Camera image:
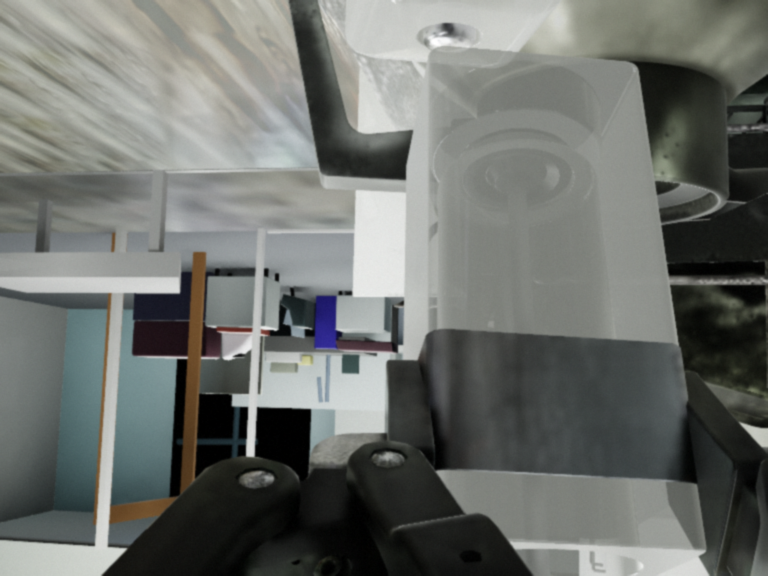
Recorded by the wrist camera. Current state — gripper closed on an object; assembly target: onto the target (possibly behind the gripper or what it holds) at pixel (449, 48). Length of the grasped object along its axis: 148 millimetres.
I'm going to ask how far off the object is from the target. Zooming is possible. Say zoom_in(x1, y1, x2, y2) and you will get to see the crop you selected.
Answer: zoom_in(310, 0, 690, 380)
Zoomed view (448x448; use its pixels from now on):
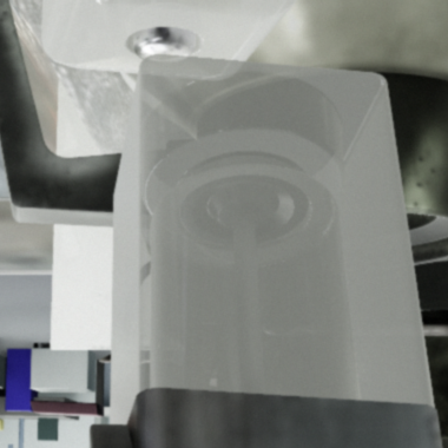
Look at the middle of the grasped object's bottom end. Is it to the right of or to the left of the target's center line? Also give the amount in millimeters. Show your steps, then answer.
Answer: Leading end at (239, 141), target at (163, 57)
Gap along the axis ≈ 18.2 mm
Pushed straight on, it lands at (239, 56)
Its miss has a component of 75.9 px to the right
Scale that way ≈ 4.84 px/mm
Offset = 75.9 / 4.84 = 15.7 mm
Answer: right, 15.7 mm
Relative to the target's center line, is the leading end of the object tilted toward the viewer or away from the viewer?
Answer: away
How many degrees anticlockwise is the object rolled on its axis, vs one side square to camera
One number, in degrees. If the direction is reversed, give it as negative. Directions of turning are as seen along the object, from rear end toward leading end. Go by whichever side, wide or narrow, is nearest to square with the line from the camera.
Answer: -15
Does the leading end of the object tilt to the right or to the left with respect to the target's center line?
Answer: left
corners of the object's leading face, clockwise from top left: (141, 49), (392, 71), (317, 215), (112, 199)
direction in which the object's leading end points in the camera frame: [0.03, -0.88, 0.47]
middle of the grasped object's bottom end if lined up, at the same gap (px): (162, 141)
